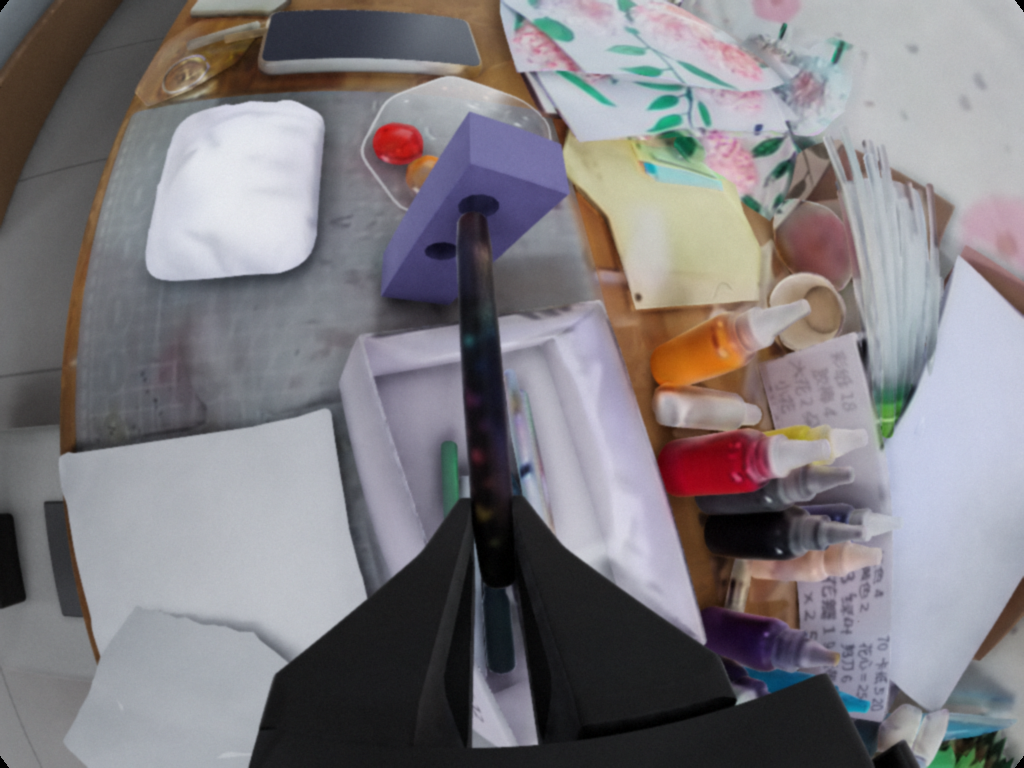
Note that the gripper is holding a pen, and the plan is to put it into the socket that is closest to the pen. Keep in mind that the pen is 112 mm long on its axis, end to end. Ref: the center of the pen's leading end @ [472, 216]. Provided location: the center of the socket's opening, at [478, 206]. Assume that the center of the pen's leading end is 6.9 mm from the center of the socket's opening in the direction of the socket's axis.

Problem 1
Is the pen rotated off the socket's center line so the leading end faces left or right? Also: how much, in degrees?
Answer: 1° left
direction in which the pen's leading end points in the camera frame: [-0.09, -0.97, 0.22]
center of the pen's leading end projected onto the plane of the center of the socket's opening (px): [471, 199]
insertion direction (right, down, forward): [-0.07, -0.97, 0.22]

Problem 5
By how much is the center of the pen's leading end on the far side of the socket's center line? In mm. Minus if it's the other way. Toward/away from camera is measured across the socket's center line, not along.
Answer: -4.4

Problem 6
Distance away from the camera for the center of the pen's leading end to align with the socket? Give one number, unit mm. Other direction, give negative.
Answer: 4.4
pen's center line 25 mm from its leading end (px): [476, 284]
